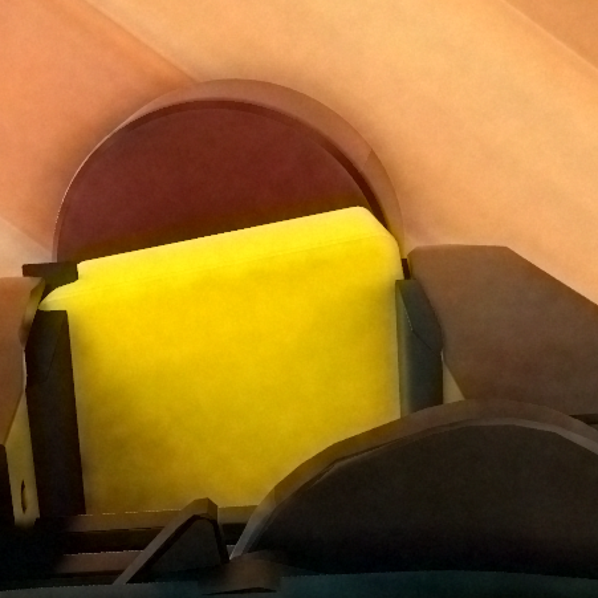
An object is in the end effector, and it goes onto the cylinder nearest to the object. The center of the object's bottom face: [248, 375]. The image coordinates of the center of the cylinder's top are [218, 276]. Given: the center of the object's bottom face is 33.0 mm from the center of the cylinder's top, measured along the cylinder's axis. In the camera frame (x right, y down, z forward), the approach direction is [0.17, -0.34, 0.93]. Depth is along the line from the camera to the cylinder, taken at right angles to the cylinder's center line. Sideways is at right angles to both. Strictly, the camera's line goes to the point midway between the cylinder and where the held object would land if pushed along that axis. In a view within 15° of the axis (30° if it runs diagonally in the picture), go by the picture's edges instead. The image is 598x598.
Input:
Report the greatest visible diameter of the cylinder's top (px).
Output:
349 px
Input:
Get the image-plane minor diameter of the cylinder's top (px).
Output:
328 px
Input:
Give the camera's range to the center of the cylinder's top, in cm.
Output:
19.1 cm
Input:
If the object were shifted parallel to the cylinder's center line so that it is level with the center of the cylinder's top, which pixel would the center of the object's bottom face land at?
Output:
[292, 281]
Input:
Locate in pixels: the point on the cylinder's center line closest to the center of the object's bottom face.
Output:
[161, 368]
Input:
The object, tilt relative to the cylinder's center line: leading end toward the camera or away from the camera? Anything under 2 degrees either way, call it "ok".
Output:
Away
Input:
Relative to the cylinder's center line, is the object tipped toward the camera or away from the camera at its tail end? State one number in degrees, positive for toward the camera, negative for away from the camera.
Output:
+13
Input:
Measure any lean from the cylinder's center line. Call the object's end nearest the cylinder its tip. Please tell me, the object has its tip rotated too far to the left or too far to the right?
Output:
Too far to the left.
